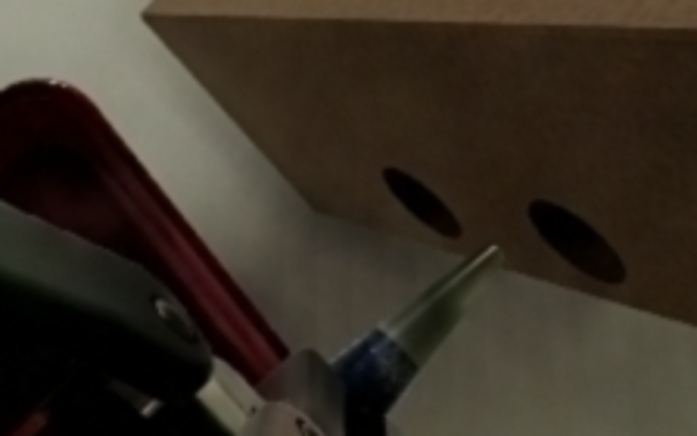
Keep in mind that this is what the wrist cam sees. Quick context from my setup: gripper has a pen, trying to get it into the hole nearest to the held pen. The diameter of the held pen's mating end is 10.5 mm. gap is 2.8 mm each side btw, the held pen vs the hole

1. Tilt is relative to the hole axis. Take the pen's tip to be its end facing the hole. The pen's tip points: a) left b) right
b

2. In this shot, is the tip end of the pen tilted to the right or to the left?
It's tilted to the right.

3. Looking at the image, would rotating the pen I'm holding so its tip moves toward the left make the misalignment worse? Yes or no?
No

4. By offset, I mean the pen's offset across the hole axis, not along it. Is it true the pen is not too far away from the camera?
No

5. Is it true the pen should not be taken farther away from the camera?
Yes

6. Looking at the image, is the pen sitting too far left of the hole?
Yes
